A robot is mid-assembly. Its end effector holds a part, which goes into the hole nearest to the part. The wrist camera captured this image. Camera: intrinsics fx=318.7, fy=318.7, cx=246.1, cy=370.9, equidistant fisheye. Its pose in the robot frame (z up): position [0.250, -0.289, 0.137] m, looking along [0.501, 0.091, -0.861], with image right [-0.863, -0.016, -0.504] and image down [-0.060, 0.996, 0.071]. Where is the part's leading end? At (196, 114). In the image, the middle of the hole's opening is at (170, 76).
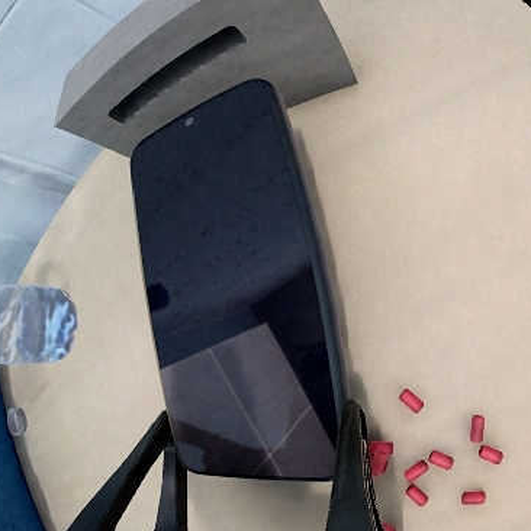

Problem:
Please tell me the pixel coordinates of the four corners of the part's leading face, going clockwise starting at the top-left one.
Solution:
(133, 143), (256, 73), (269, 89), (150, 150)

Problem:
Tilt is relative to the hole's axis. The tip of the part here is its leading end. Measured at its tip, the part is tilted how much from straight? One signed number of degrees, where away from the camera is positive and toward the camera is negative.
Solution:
-7°

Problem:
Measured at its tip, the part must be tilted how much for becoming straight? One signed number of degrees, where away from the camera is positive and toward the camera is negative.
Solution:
+7°

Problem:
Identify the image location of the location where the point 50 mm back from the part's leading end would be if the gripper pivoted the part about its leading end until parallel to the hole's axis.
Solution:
(208, 198)

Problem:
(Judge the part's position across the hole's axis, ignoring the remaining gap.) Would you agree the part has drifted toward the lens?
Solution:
No

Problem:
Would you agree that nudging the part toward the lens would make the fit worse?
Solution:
No

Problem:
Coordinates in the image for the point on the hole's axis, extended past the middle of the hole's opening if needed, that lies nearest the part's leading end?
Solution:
(172, 102)

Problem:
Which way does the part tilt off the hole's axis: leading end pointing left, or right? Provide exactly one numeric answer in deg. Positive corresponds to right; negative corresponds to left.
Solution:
-1

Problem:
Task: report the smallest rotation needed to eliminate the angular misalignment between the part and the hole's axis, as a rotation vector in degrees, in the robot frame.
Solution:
[6, 1, 3]

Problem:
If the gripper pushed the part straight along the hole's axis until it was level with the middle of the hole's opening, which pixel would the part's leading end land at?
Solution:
(192, 87)

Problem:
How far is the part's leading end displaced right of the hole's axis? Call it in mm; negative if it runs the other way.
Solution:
9.6

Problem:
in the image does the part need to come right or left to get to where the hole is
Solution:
left

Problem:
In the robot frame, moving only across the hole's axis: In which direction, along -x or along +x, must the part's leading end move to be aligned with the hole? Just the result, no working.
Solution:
+x

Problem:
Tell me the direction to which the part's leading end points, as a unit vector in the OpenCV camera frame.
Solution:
[-0.18, -0.98, -0.10]

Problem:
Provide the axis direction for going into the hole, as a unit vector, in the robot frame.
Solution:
[0.21, -0.98, 0.00]

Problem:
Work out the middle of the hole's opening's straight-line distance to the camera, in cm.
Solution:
17.1 cm
